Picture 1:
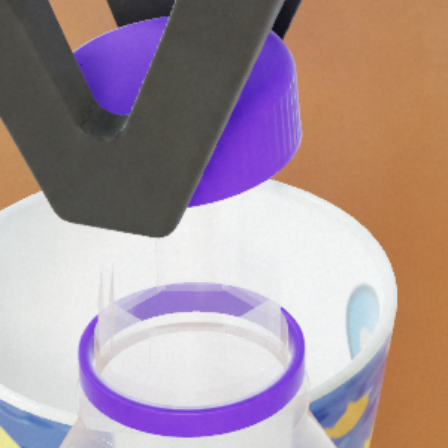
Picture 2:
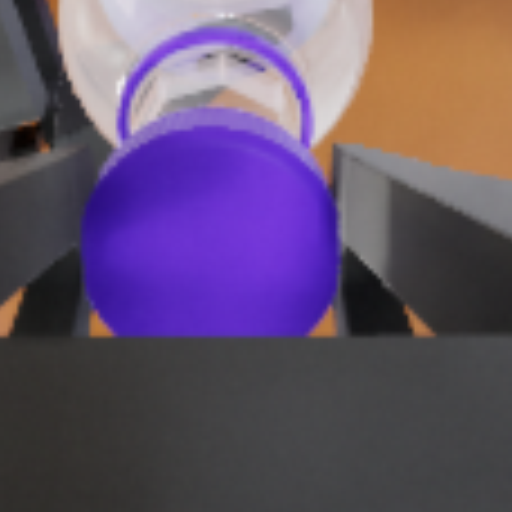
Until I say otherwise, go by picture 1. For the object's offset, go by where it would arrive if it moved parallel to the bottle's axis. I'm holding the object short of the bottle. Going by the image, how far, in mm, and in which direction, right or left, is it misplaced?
1 mm, left

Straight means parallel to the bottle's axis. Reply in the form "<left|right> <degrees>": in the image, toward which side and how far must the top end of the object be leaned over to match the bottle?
right 7

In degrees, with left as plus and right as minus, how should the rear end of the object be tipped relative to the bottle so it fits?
-7°

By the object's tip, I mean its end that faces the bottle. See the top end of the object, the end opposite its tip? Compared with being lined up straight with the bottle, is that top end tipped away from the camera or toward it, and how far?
Away from the camera, 2 degrees.
